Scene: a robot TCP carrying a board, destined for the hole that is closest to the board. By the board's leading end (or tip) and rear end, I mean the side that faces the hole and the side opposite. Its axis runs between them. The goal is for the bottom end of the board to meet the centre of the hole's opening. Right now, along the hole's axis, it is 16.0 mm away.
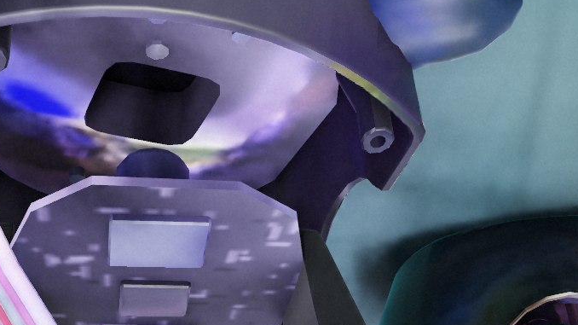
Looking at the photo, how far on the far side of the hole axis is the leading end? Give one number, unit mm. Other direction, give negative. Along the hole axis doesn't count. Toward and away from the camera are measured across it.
-4.9

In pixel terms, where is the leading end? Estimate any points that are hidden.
[152, 165]

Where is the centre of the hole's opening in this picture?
[150, 105]

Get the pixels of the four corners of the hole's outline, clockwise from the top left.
[110, 56], [228, 82], [186, 148], [77, 128]

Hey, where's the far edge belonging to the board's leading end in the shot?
[152, 185]

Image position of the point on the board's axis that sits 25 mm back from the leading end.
[153, 304]

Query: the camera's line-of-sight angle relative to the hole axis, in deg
52°

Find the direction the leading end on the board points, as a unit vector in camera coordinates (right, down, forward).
[-0.02, -0.84, 0.55]

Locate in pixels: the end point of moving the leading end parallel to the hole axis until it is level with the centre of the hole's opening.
[151, 88]

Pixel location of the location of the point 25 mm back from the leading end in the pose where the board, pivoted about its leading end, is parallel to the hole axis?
[153, 304]

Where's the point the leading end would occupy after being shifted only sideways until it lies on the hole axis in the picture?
[151, 181]
